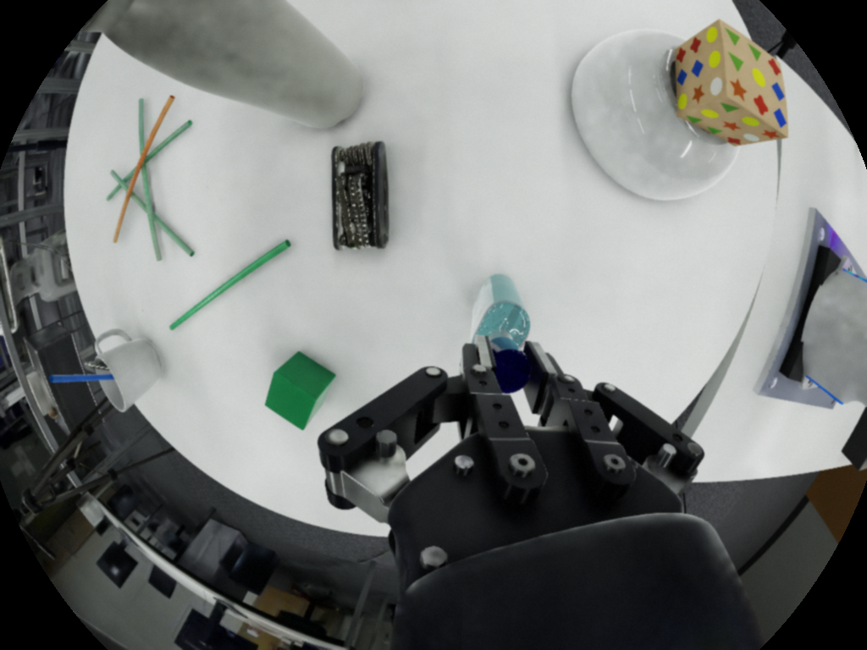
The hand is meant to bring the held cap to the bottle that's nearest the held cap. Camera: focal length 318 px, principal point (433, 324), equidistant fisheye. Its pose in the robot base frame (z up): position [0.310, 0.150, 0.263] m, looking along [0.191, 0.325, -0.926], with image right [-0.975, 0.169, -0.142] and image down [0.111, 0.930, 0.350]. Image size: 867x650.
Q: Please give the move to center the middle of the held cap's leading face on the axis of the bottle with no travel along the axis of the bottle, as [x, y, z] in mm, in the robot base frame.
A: [-0.2, -1.9, 0.0]
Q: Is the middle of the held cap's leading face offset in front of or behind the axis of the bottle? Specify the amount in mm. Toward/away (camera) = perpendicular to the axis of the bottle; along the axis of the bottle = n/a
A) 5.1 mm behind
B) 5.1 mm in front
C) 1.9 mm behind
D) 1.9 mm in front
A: C
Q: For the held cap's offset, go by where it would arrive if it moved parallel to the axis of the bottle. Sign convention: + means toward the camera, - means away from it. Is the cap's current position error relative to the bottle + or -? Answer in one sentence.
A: The error is -.
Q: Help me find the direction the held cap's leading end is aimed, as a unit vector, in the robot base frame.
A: [0.10, 0.14, -0.99]
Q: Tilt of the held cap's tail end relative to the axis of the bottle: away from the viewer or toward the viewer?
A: Toward
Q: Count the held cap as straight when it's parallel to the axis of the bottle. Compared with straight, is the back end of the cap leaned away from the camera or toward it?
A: Toward the camera
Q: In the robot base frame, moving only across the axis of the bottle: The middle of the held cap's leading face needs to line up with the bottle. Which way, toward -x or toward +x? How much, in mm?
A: -x, 0.2 mm
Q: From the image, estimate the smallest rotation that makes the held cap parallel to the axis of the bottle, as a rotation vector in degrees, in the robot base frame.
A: [-8, 6, 0]
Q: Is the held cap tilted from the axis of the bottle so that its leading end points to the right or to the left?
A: Left
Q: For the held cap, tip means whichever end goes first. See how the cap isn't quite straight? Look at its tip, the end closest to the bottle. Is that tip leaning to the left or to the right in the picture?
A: Left
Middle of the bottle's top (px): (500, 342)
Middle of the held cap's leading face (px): (501, 355)
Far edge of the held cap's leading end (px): (503, 374)
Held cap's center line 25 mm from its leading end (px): (508, 371)
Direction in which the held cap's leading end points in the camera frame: [0.07, -0.20, 0.98]
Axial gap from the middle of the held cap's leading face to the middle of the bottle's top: 14.8 mm
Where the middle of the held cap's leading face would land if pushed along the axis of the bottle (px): (500, 345)
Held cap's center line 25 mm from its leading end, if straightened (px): (503, 378)
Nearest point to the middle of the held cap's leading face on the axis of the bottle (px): (501, 352)
